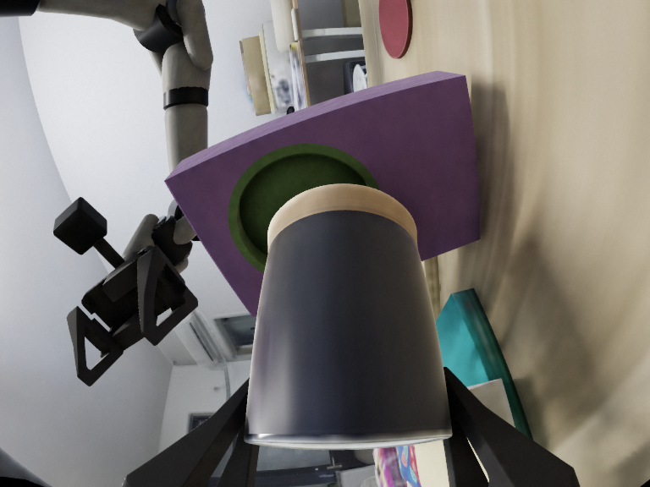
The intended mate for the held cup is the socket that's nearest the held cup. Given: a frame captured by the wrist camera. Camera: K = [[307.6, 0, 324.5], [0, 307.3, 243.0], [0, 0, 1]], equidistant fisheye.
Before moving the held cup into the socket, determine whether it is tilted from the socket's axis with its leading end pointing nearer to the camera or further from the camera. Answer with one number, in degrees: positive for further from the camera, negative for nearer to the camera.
-14
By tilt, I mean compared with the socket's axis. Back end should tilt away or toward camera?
toward
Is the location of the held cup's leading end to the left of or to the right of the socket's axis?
right
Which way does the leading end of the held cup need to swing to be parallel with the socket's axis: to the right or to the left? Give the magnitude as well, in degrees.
10° left
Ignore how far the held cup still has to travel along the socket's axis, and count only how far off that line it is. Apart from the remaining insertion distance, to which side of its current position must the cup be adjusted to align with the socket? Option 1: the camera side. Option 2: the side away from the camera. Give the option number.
1
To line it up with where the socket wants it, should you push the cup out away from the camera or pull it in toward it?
Pull in
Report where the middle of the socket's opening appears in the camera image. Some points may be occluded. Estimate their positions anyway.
[307, 222]
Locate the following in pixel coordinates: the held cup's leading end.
[342, 240]
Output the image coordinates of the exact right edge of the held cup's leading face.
[415, 233]
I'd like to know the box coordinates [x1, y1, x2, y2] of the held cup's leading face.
[270, 182, 413, 280]
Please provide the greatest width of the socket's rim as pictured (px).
139
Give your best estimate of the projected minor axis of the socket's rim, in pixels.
123
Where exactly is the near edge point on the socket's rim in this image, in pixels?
[289, 155]
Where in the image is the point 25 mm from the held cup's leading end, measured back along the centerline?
[343, 278]
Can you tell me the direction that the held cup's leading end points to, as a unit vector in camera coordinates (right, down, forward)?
[0.01, -0.76, 0.65]
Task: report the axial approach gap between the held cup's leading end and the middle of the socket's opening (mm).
17
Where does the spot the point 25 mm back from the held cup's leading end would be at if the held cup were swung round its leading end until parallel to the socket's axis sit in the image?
[351, 268]
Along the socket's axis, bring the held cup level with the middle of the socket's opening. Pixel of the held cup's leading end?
[337, 224]
